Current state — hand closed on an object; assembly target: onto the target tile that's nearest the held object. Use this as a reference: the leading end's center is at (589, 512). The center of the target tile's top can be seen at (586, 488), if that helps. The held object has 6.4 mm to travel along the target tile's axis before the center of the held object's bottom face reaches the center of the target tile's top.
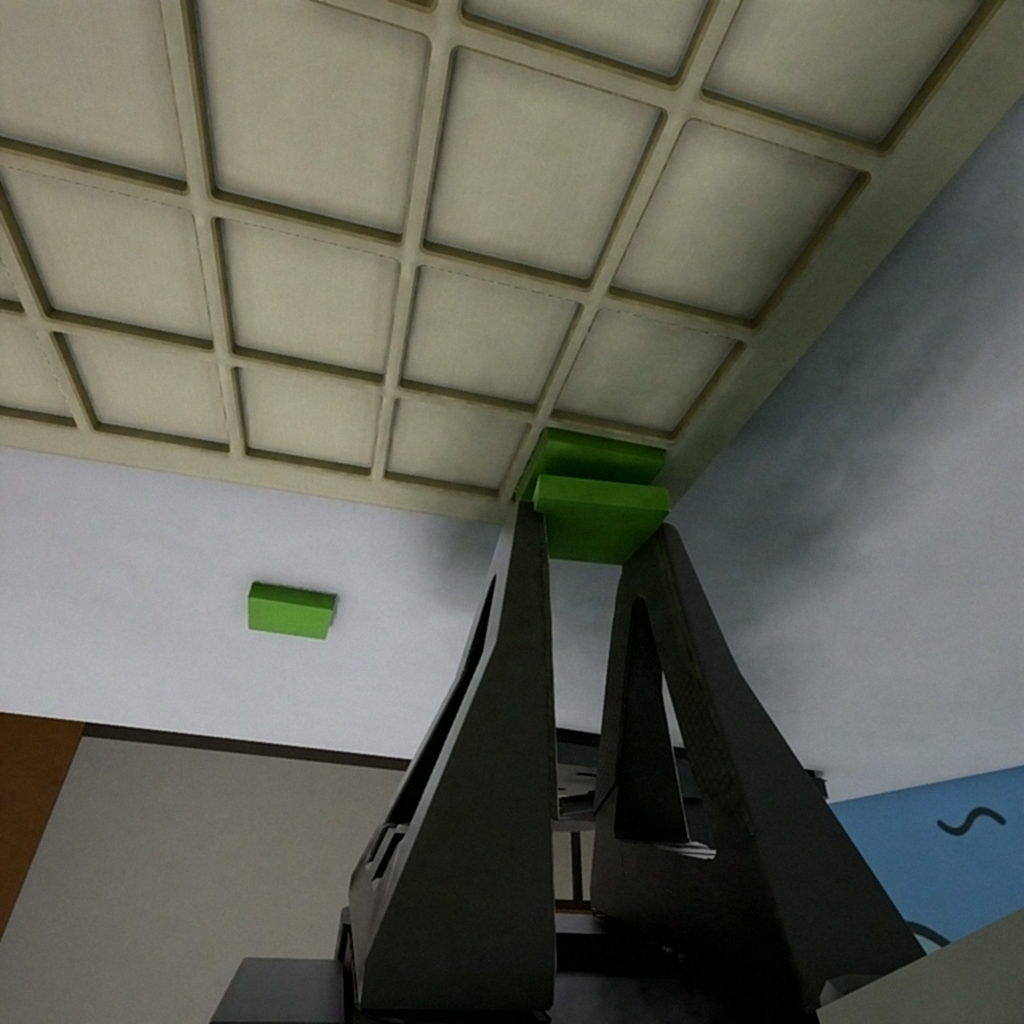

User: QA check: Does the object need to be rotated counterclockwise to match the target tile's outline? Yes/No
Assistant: No
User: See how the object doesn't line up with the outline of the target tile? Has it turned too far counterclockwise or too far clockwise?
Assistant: counterclockwise
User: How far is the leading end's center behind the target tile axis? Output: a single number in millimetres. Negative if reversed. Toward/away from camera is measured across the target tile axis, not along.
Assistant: 0
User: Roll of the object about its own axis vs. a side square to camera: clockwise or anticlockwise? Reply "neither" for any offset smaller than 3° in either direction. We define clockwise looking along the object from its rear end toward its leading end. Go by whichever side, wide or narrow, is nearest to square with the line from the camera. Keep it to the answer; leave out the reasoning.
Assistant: Clockwise
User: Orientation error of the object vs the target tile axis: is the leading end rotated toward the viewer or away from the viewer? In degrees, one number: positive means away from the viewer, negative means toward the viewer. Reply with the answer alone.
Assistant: -4
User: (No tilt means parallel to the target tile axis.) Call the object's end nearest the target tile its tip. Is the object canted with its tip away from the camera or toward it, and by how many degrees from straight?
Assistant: Tip toward the camera, 4°
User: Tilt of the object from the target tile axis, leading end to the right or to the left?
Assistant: Right
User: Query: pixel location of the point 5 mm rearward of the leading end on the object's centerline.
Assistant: (589, 534)
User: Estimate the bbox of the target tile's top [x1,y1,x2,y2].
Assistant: [513, 439, 668, 528]
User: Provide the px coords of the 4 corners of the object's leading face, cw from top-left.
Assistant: (539, 473), (668, 487), (630, 545), (521, 534)
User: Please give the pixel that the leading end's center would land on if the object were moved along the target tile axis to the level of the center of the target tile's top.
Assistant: (587, 488)
